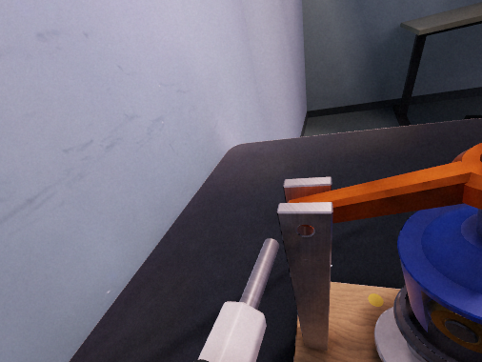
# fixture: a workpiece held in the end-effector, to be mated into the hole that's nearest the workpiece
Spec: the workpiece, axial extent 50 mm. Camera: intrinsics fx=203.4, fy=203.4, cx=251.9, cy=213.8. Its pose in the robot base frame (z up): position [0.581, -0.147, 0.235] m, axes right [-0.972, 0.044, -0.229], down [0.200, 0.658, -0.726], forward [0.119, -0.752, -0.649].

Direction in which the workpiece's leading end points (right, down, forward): [0.35, -0.65, 0.67]
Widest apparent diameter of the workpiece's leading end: 15 px
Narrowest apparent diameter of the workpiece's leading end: 9 px
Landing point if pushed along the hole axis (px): (275, 229)
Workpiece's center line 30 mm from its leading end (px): (243, 318)
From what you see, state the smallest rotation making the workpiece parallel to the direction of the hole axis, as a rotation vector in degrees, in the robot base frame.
[-2, 1, 5]
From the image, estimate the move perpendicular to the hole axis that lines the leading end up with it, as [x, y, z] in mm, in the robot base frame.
[-11.4, 3.6, -0.2]
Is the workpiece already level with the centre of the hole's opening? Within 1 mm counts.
No
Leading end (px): (272, 242)
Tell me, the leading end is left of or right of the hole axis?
Left
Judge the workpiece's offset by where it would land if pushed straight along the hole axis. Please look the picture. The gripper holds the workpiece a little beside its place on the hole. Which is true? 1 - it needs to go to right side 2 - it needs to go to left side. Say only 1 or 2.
1
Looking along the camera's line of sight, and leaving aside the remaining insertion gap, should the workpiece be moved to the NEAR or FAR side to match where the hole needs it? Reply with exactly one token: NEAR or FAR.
NEAR
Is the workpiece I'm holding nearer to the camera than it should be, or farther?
It's farther than it should be.
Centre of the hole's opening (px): (305, 230)
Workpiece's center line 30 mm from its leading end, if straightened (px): (253, 322)
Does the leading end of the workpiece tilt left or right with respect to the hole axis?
Right
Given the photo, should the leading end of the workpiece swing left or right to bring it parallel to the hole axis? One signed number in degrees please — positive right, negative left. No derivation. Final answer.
-6
